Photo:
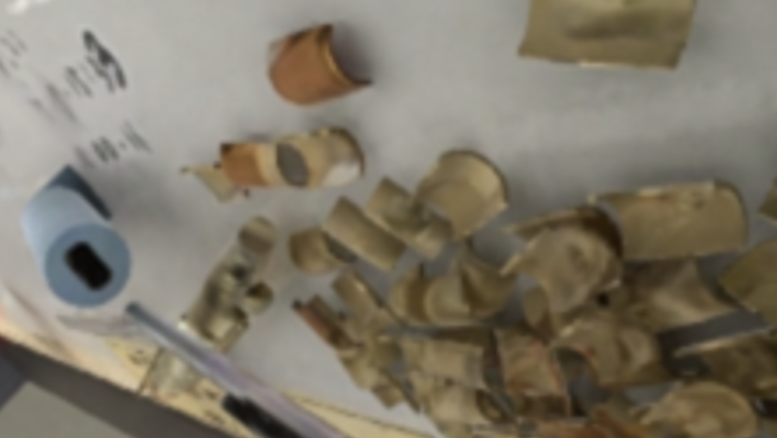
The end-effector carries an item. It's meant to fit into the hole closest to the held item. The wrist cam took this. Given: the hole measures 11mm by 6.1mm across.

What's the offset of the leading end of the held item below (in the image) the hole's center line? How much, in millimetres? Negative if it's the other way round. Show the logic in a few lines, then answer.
Leading end at x=141, y=318, hole at x=88, y=266
Gap along the axis ≈ 3.2 mm
Pushed straight in, it lands at x=138, y=313
Its miss has a component of 52.5 px down in the image
Scale that way ≈ 4.01 px/mm
Offset = 52.5 / 4.01 = 13.1 mm
Answer: 13.1

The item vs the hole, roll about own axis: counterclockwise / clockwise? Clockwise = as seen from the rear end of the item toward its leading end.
counterclockwise

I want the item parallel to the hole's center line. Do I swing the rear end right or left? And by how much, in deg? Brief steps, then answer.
Leading end at x=141, y=318
50 mm back along its center line: x=245, y=388
If it were straight, that would be at x=208, y=407
The difference has a component of 38.6 px right
At about 5.24 px/mm, that's 38.6 / 5.24 = 7.4 mm
Its rear end leans asin(7.4 / 50) = 9° that way, so its leading end points left
Answer: 9 degrees left

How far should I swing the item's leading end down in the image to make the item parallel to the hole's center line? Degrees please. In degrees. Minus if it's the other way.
-2
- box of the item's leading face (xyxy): [123, 301, 159, 334]
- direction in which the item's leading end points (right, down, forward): [-0.51, -0.24, 0.83]
